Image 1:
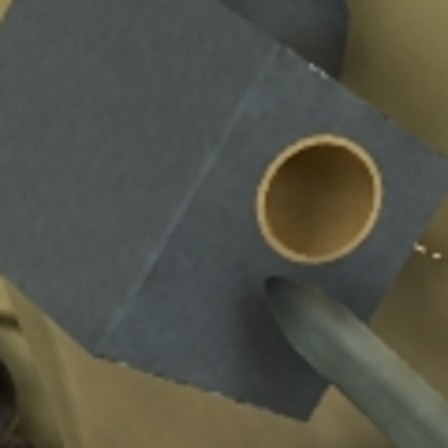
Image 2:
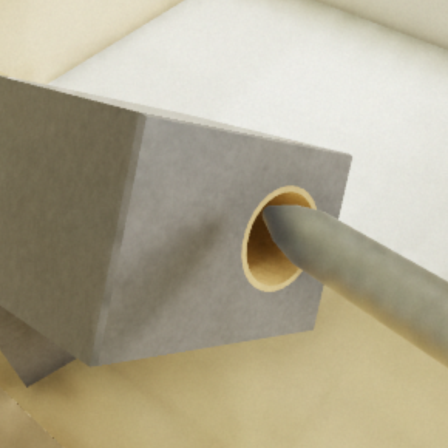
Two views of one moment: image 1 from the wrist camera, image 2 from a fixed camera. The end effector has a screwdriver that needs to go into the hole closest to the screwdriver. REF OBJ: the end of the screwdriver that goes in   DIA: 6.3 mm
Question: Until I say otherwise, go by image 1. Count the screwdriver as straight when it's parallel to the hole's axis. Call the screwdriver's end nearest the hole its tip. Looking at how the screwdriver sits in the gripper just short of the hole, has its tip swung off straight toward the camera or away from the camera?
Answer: Its tip has swung 8.4° toward the camera.

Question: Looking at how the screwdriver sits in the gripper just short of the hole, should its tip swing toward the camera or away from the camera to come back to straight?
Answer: Its tip should swing 8.4° away from the camera.

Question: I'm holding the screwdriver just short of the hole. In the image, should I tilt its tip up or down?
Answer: Down

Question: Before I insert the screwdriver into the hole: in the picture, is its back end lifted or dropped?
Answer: Dropped

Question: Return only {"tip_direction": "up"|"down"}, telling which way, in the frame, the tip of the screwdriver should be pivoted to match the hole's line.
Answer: {"tip_direction": "down"}

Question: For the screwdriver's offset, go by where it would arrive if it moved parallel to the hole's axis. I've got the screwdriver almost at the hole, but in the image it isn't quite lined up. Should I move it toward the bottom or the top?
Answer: top

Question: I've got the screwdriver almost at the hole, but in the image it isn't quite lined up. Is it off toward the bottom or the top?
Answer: bottom

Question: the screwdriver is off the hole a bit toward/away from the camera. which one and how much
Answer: toward, 3 mm
